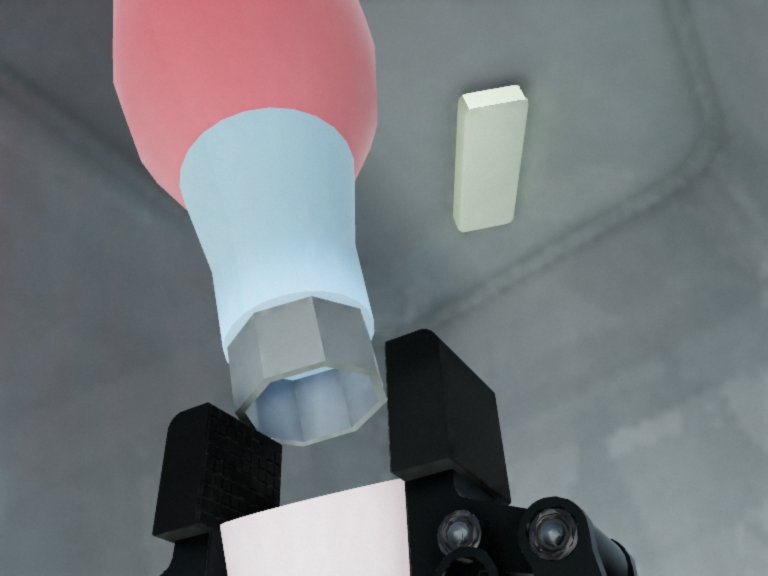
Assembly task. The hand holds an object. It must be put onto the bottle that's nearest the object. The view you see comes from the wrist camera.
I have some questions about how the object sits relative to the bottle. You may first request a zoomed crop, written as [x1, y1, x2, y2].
[120, 136, 560, 576]
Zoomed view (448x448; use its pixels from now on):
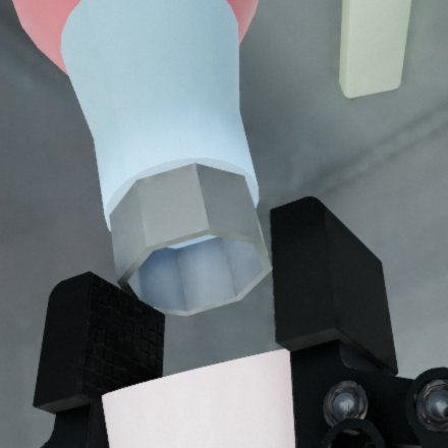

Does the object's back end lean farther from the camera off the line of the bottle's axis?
Yes

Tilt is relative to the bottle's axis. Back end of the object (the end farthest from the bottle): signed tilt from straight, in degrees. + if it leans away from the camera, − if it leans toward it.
22°

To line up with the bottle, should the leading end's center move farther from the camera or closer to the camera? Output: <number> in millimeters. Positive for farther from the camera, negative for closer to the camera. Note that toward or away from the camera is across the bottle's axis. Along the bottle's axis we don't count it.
8.1
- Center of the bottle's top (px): (197, 275)
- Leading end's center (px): (215, 369)
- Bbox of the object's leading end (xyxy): [101, 342, 325, 396]
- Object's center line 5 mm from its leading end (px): (223, 408)
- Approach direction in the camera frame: [-0.23, -0.75, 0.62]
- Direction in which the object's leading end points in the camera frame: [-0.23, -0.93, 0.29]
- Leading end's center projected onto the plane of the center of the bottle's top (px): (191, 247)
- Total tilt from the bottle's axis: 22 degrees
